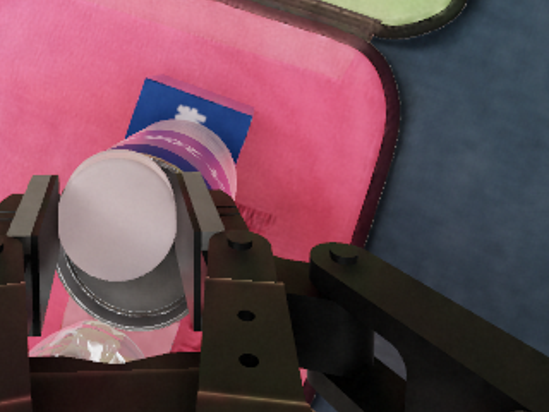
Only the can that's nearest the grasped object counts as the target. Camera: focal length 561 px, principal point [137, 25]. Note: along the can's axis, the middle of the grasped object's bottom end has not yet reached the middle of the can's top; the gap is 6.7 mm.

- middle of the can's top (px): [132, 239]
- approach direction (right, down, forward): [0.22, 0.07, 0.97]
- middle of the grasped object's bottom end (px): [118, 205]

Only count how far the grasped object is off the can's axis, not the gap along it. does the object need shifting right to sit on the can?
yes

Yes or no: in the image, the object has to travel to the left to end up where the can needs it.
No

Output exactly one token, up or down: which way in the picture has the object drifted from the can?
up

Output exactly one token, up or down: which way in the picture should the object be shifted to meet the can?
down
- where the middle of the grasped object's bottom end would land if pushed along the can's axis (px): [124, 200]
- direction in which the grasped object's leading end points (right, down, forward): [-0.01, 0.05, 1.00]
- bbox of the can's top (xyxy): [64, 165, 205, 313]

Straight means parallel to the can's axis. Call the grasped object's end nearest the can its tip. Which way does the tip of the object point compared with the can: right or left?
Left
